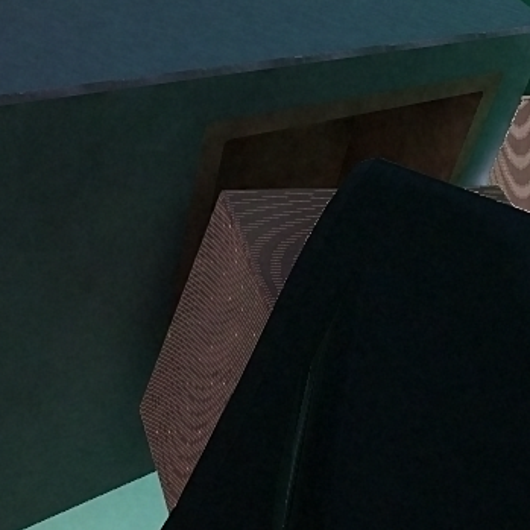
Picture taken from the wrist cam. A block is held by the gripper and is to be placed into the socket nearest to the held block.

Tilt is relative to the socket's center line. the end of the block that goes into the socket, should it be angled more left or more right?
left
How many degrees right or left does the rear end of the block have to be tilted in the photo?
12° right.
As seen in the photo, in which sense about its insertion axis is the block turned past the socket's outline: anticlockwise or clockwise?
clockwise
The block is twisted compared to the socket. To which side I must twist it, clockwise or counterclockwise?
Counterclockwise
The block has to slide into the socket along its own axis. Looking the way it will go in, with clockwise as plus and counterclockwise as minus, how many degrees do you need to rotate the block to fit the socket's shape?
-4°
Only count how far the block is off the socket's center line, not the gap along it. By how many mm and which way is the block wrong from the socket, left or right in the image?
4.8 mm left
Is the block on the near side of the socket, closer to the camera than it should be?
Yes
